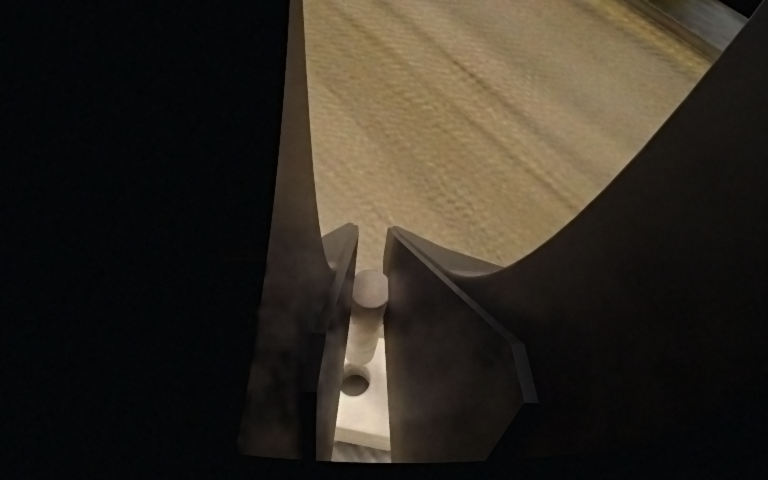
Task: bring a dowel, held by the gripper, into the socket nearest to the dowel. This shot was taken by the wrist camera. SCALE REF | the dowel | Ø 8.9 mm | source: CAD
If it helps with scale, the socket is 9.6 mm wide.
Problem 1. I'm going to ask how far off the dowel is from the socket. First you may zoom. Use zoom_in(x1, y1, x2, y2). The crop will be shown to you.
zoom_in(300, 300, 420, 420)
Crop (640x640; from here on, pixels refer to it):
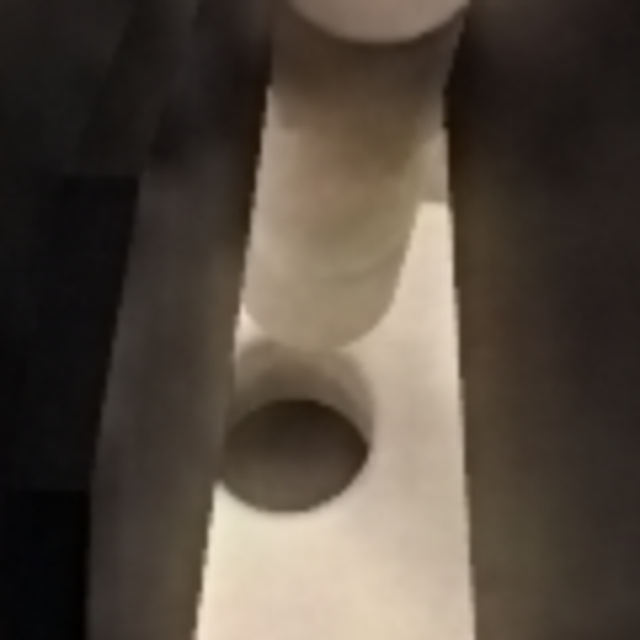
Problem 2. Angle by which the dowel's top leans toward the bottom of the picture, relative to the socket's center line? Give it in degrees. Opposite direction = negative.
1
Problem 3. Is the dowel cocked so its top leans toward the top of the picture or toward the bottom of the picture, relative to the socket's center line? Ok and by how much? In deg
1° down
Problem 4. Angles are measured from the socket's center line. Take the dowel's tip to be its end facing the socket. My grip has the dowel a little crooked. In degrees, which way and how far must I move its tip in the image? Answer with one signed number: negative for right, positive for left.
-4°
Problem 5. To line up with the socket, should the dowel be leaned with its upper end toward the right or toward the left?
Its upper end should be leaned toward the left.
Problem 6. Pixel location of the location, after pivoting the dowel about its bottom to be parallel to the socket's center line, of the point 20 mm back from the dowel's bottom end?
(306, 148)
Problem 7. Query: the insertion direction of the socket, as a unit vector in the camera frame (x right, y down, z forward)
[-0.02, 0.47, 0.88]
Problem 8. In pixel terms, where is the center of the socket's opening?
(286, 421)
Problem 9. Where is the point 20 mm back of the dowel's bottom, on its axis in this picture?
(337, 156)
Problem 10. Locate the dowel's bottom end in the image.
(316, 270)
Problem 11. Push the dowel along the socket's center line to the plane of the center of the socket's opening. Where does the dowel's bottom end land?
(320, 326)
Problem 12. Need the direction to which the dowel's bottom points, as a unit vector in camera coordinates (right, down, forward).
[-0.09, 0.45, 0.89]
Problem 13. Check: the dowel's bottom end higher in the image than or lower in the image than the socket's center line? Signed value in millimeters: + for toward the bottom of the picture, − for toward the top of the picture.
-5.4
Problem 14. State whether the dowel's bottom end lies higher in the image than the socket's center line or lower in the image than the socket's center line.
Higher
